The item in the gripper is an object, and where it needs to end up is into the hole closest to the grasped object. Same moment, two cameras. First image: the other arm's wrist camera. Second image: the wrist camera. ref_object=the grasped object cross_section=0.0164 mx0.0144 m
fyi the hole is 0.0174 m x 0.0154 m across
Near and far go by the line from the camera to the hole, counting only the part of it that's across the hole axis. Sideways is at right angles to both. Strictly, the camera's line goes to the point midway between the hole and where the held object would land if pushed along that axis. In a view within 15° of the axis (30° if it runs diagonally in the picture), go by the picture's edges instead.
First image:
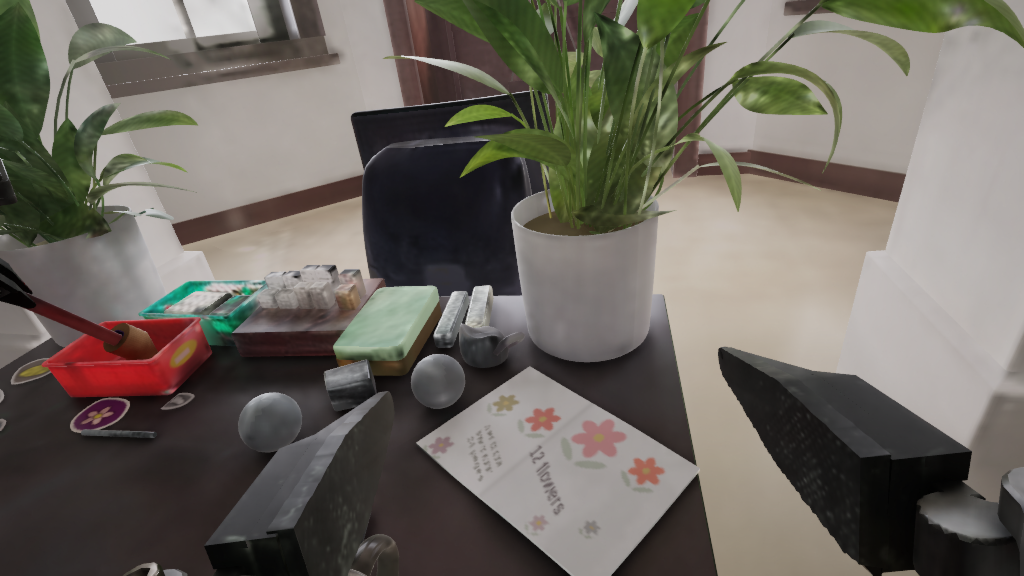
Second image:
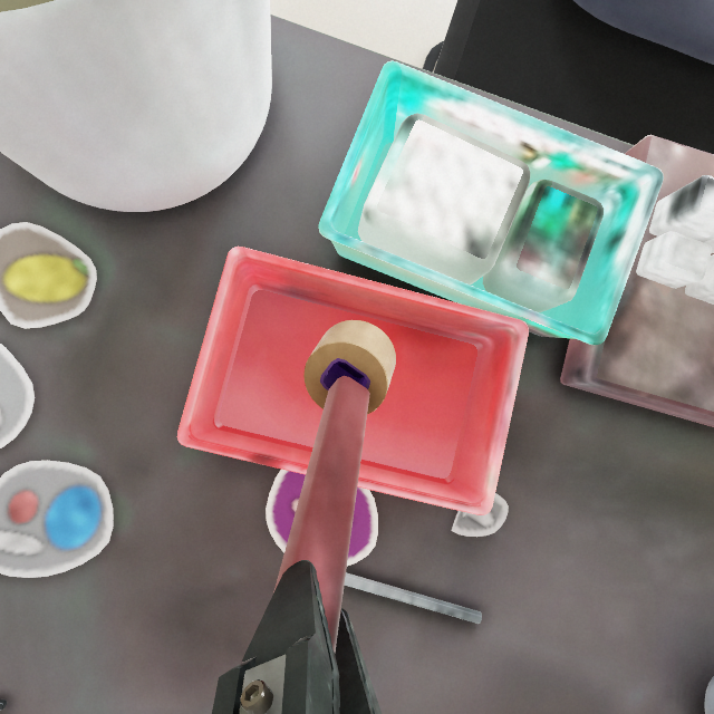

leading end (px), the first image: [114, 339]
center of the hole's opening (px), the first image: [116, 337]
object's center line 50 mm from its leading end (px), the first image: [76, 322]
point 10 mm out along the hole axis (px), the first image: [108, 334]
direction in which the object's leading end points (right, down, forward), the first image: [0.17, 0.46, 0.87]
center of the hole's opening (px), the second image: [345, 381]
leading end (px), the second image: [348, 394]
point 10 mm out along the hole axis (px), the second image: [339, 392]
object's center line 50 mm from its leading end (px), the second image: [333, 466]
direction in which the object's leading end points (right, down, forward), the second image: [0.09, -0.45, 0.89]
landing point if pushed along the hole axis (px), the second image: [350, 390]
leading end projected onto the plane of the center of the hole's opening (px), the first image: [117, 339]
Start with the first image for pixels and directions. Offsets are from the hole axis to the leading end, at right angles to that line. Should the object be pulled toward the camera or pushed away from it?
pushed
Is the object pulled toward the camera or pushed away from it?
pulled
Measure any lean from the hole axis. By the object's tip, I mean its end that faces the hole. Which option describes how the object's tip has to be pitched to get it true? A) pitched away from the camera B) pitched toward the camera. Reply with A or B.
B
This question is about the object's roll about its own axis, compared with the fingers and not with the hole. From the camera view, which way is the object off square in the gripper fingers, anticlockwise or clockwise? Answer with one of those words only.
anticlockwise
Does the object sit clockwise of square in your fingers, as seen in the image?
No
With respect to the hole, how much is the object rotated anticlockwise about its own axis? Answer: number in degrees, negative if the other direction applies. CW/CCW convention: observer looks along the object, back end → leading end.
-2
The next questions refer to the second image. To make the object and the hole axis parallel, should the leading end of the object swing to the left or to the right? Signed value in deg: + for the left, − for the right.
-7
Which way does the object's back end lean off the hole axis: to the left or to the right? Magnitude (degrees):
right, 7°
